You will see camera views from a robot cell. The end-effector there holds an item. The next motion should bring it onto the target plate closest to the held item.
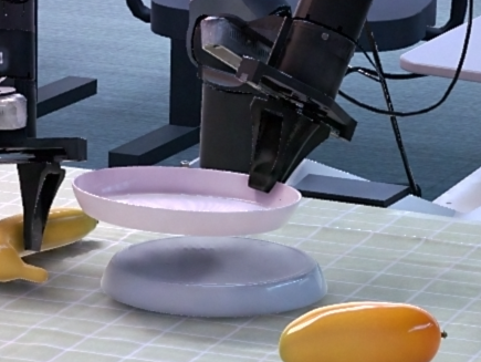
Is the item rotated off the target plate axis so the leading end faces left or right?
left
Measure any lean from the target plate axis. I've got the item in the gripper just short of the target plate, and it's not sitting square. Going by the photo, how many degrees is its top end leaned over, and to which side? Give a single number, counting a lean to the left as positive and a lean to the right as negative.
-2.6°
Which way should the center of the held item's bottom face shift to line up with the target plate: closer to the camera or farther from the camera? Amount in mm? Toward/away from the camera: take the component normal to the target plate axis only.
Hard to tell from this view: somewhere between 6.0 mm farther and 21.0 mm farther. A closer look or another angle would help.
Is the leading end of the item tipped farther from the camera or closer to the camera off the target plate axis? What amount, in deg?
closer, 2.8°
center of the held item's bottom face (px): [185, 215]
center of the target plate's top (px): [214, 259]
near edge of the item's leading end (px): [184, 236]
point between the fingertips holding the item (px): [260, 191]
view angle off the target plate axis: 75.1°
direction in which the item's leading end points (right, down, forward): [-0.08, 0.97, 0.22]
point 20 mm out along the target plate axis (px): [215, 235]
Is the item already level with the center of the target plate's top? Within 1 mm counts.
no
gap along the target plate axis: 40.3 mm
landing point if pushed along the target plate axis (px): [184, 264]
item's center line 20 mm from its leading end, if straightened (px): [185, 191]
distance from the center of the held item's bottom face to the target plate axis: 29.8 mm
